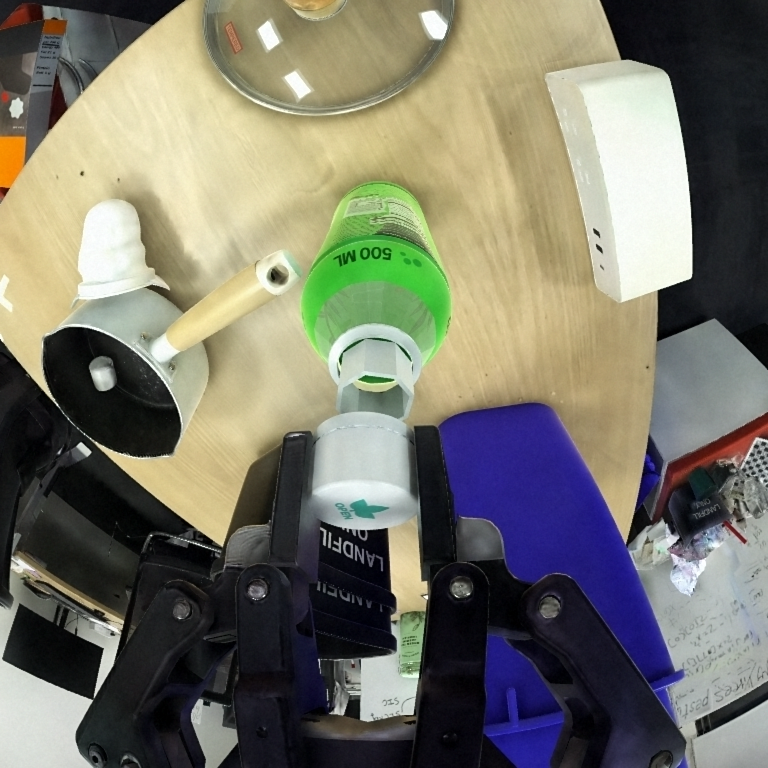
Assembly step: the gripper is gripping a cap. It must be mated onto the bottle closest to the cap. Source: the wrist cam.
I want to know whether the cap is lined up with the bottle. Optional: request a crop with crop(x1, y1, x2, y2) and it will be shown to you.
crop(300, 350, 510, 560)
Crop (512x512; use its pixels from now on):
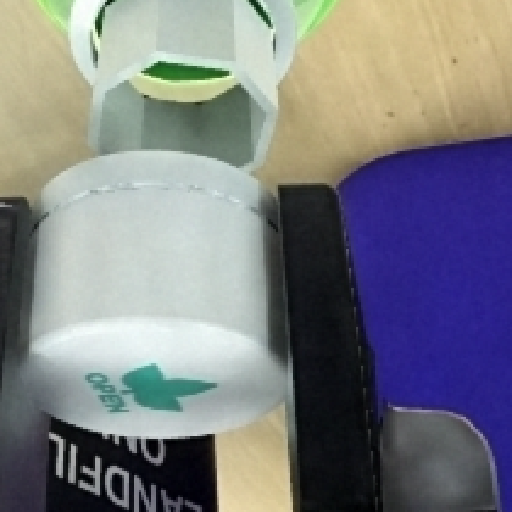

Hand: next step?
Tilt the cap's tail end 7 degrees to the near side, pivoting on its leading end. Shift the cap 2.3 mm right and 3.4 mm to the near side. Then push it straight on.
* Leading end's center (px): [157, 228]
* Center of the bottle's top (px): [180, 128]
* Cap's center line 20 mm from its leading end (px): [154, 384]
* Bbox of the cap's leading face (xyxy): [31, 148, 284, 292]
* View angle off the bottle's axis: 42 degrees
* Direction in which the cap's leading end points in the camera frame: [-0.01, -0.73, 0.68]
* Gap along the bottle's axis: 13.9 mm
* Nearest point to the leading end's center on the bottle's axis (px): [178, 209]
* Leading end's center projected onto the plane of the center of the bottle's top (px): [161, 146]
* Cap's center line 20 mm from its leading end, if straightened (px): [151, 372]
